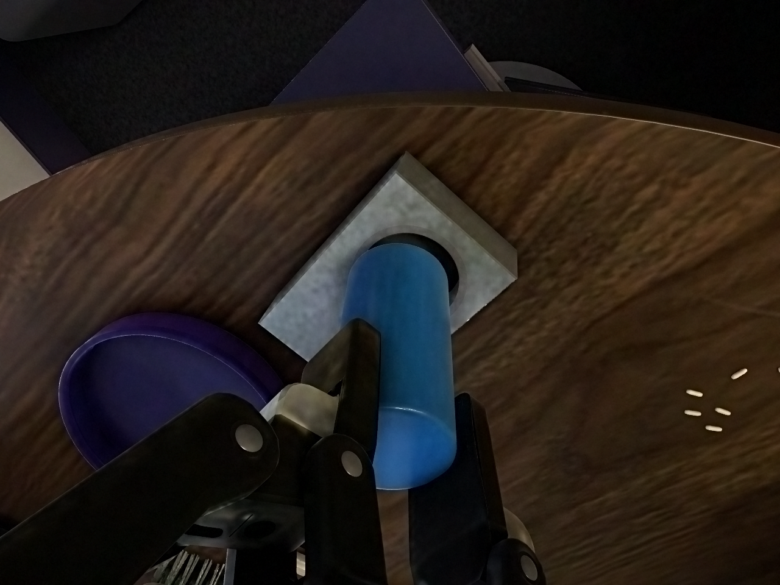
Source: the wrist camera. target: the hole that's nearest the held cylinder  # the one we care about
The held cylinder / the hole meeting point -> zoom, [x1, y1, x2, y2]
[230, 140, 610, 520]
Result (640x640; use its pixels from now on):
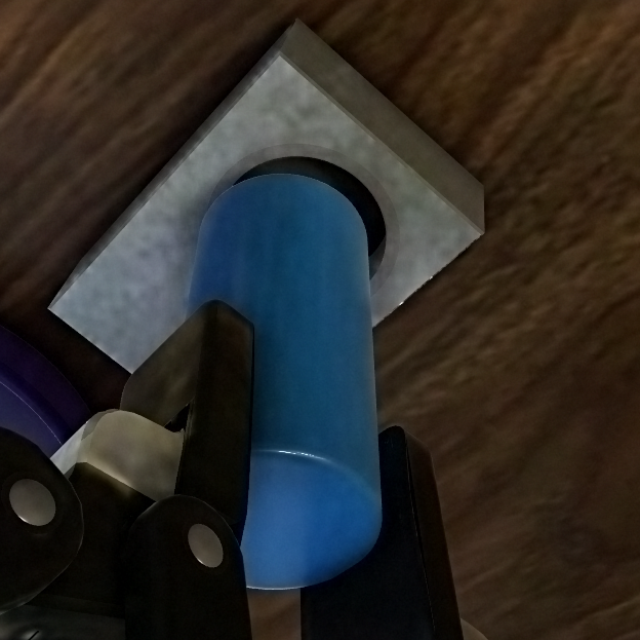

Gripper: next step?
Swing the held cylinder's tail end 9° to the left and 7° toward the viewer, pivoting on its leading end. Shift the held cylinder 3 mm to the right. Then push it straight in.
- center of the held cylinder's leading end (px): (283,241)
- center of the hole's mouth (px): (301,234)
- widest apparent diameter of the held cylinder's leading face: 168 px
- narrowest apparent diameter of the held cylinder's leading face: 134 px
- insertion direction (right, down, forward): [0.17, -0.48, 0.86]
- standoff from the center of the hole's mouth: 4 mm
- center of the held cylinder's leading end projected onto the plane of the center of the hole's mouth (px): (286,231)
